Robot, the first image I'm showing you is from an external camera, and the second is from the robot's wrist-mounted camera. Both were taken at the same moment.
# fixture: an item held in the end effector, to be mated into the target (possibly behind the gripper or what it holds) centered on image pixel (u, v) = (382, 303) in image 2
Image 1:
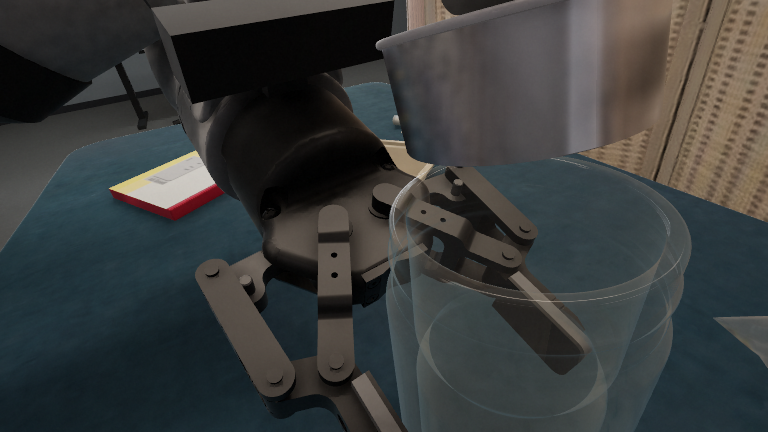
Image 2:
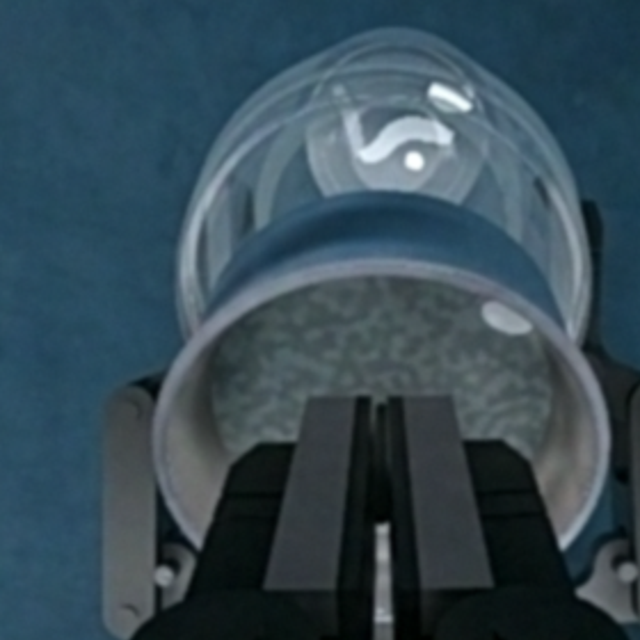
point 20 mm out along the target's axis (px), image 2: [379, 350]
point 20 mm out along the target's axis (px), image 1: [533, 121]
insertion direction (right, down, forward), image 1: [0.11, 0.84, 0.53]
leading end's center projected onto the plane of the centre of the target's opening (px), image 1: [513, 203]
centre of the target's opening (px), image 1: [524, 207]
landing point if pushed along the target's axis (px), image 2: [384, 322]
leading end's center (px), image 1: [519, 126]
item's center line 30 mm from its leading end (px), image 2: [381, 521]
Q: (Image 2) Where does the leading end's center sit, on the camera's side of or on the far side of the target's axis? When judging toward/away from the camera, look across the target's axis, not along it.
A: far side
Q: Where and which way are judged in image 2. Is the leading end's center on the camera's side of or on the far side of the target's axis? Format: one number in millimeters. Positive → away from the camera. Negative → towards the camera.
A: 2.8
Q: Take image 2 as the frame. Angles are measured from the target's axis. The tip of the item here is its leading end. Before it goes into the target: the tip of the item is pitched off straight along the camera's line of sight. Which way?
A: Toward the lens
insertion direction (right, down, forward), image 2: [0.01, -0.49, 0.87]
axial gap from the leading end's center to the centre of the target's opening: 18.3 mm
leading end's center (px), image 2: [382, 367]
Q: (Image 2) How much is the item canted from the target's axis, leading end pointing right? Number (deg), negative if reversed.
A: -2
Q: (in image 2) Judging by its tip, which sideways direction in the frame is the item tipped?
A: Left
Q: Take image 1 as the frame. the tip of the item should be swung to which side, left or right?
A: left
